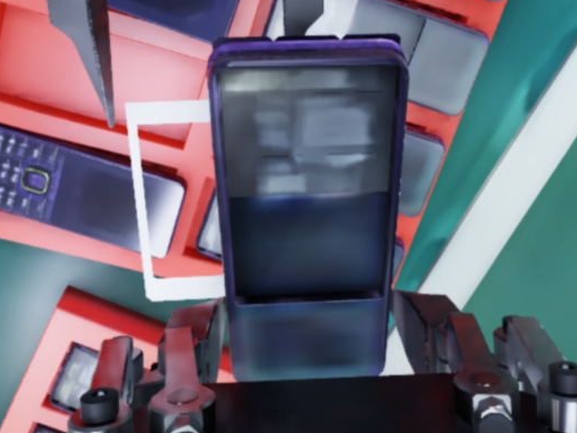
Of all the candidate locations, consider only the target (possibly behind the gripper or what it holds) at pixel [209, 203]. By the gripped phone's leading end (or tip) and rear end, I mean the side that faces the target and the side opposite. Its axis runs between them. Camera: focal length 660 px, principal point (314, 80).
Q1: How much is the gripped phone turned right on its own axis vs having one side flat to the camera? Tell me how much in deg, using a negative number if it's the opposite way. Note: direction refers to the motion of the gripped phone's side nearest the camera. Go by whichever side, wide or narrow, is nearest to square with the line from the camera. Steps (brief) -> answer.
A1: Across its leading end, its midline runs from (222, 222) to (390, 215)
Square to the camera, that would run from (222, 226) to (391, 211)
So it's rolled about 4° right
Answer: 4
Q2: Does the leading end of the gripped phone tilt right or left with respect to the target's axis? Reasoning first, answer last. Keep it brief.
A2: Leading end at (307, 218)
10 mm back along its center line: (309, 241)
If it were straight, that would be at (308, 234)
The difference has a component of 1.3 px right
At about 3.32 px/mm, that's 1.3 / 3.32 = 0.4 mm
Its rear end leans asin(0.4 / 10) = 2° that way, so its leading end points left
Answer: Left
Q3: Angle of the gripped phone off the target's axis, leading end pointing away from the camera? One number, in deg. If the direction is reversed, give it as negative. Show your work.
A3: Leading end at (307, 218)
10 mm back along its center line: (309, 241)
If it were straight, that would be at (308, 234)
The difference has a component of 6.8 px away from the camera
At about 3.0 px/mm, that's 6.8 / 3.0 = 2.3 mm
Its rear end leans asin(2.3 / 10) = 13° that way, so its leading end points towards the camera
Answer: -13
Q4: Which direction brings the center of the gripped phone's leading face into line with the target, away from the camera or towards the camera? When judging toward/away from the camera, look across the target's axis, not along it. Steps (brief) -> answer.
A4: Leading end at (307, 218), target at (209, 203)
Gap along the axis ≈ 15.6 mm
Pushed straight on, it lands at (305, 196)
Its miss has a component of 12.2 px towards the camera
Scale that way ≈ 2.72 px/mm
Offset = 12.2 / 2.72 = 4.5 mm
Answer: Away
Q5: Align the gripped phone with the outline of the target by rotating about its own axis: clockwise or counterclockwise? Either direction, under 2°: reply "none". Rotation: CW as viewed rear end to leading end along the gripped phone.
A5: none
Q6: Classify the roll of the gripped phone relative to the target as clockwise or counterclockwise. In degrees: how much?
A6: 1° clockwise
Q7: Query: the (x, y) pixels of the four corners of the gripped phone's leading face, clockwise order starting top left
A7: (207, 36), (405, 32), (380, 351), (233, 359)
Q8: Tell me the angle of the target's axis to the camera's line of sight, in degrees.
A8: 27
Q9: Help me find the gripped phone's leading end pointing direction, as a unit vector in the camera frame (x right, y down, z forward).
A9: [-0.06, -0.48, 0.87]
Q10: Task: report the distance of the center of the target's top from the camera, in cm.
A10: 22.8 cm
